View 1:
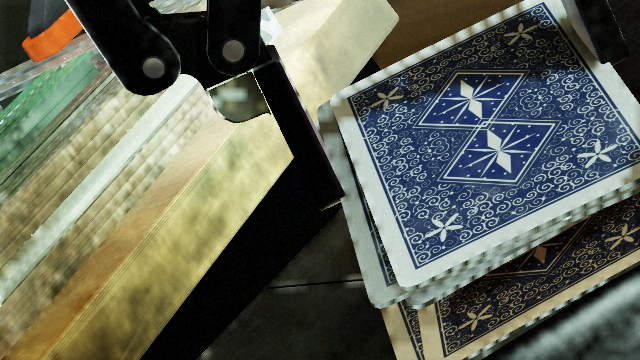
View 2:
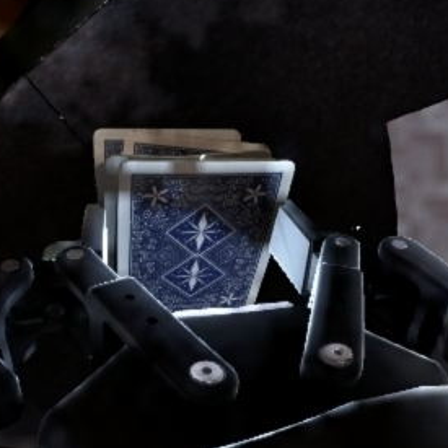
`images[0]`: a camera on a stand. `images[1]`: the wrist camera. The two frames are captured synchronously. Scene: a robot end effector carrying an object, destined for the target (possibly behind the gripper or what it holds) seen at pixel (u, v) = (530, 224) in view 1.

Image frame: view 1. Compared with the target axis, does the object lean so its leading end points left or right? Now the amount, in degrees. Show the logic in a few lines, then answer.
Leading end at (475, 148)
10 mm back along its center line: (459, 115)
If it were straight, that would be at (453, 114)
The difference has a component of 4.0 px right
At about 4.37 px/mm, that's 4.0 / 4.37 = 0.9 mm
Its back end leans asin(0.9 / 10) = 5° that way, so its leading end points left
Answer: Left, 5°
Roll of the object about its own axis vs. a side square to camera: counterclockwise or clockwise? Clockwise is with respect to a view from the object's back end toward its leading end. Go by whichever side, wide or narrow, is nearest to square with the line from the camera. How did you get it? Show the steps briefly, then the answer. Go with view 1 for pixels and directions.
Across its leading end, its midline runs from (344, 215) to (608, 81)
Square to the camera, that would run from (343, 212) to (610, 84)
So it's rolled about 2° counterclockwise
Answer: Counterclockwise
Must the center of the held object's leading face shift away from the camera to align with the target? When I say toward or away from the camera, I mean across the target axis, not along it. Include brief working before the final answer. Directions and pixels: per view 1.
View 1: leading end at (475, 148), target at (530, 224)
View 2: leading end at (185, 246), target at (186, 230)
Let g be the gap along the axis, d the offset away from view 1's camera, and s the offset to the right in view 1
s ≈ -1.5 mm
In view 1 it looks 21.6 mm out along the axis: 0.92 g + 0.39 d = 21.6
In view 2 it looks 6.5 mm out along the axis: 0.48 g - 0.87 d + 0.11 s = 6.5
Solving: g = 21.7 mm, d = 4.3 mm
Answer: No
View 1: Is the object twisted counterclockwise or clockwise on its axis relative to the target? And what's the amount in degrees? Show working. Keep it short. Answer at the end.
Across its leading end, its midline runs from (344, 215) to (608, 81)
Matched to the target, that would run from (342, 208) to (611, 87)
So it's rolled about 5° counterclockwise
Answer: Counterclockwise, 5°
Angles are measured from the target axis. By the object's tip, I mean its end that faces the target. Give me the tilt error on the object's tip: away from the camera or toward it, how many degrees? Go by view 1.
Away from the camera, 13°
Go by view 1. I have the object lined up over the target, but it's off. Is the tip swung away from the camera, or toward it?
Away from the camera.
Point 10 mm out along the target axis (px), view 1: (509, 190)
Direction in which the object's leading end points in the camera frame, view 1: [0.41, 0.75, 0.52]
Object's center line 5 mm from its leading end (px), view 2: (186, 255)
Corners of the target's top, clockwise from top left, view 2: (124, 129), (272, 144), (234, 310), (110, 299)
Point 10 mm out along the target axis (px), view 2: (187, 241)
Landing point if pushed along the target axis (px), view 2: (183, 222)
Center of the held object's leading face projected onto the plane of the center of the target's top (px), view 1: (521, 222)
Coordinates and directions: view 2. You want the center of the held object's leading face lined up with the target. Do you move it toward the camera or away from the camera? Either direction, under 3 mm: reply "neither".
Away
